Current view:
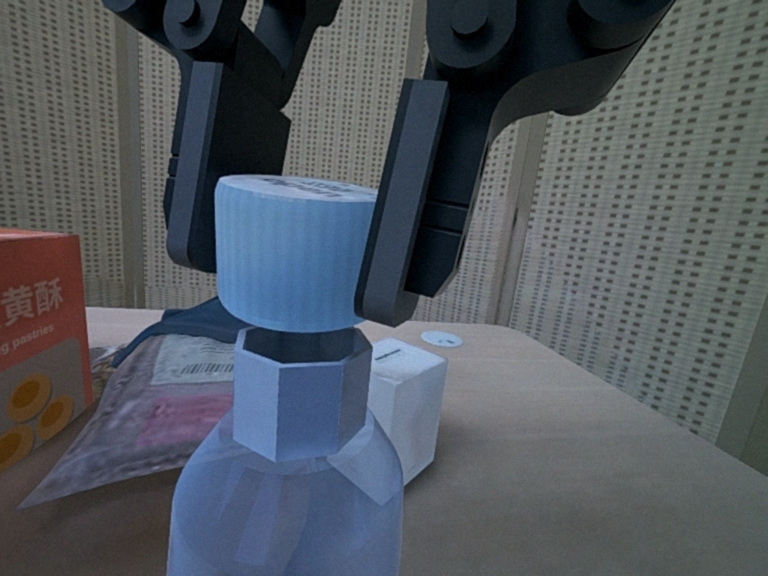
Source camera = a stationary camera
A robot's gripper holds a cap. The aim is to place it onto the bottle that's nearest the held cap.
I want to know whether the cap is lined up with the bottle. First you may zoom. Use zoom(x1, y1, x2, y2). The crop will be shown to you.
zoom(80, 80, 400, 400)
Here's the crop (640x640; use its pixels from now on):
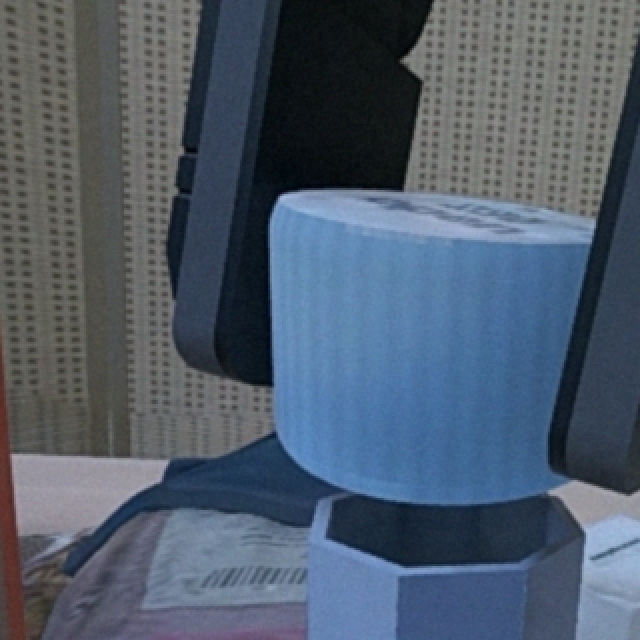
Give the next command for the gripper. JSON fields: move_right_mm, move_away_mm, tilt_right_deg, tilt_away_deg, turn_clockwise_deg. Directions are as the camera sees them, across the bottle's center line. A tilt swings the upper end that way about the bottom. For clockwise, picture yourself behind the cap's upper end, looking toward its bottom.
{"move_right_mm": 0.3, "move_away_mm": -3.6, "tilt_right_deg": 1, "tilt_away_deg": 10, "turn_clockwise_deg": 0}
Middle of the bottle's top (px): [450, 516]
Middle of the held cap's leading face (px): [452, 426]
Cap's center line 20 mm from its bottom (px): [459, 236]
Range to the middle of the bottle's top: 7.3 cm
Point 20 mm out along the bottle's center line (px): [461, 326]
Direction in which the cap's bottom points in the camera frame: [-0.12, 0.92, 0.38]
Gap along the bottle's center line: 8.9 mm
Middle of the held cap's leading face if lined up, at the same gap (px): [455, 435]
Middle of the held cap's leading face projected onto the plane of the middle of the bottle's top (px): [448, 504]
